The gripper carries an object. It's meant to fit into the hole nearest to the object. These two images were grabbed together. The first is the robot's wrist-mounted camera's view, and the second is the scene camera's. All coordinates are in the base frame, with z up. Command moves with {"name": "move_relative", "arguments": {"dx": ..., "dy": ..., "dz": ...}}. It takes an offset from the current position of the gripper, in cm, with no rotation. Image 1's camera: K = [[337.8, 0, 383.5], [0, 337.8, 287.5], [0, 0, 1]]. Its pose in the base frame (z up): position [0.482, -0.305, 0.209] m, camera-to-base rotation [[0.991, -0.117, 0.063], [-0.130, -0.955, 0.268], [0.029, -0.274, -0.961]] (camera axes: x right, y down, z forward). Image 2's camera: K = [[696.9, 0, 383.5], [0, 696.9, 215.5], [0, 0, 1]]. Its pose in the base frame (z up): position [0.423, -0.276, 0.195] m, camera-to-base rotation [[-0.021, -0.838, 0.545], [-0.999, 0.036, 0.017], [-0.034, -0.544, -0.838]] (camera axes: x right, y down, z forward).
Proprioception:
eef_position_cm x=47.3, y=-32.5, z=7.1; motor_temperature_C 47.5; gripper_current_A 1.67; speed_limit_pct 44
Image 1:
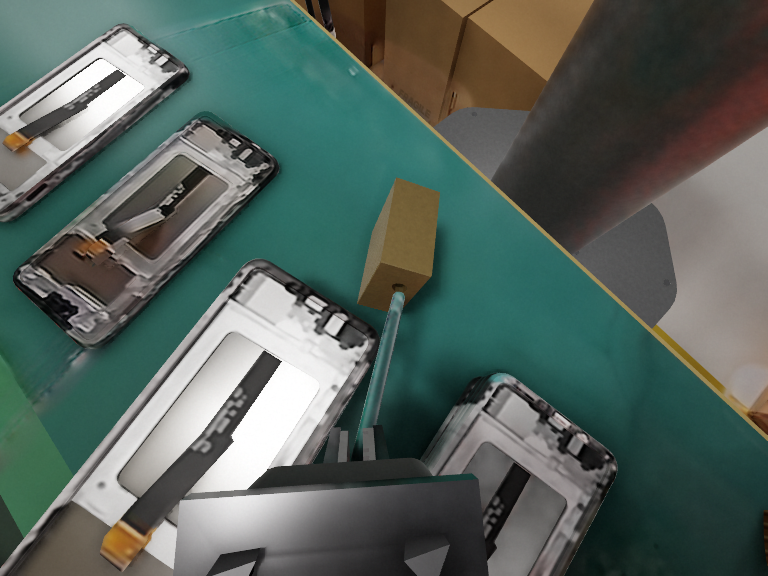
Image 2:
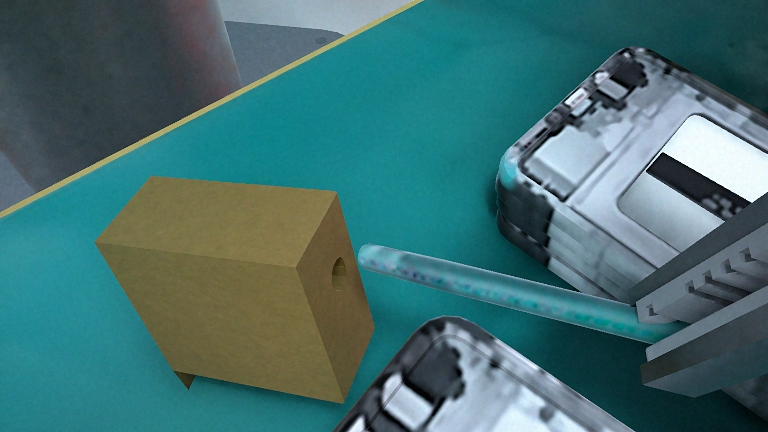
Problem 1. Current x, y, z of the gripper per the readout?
x=47.3, y=-32.5, z=7.1
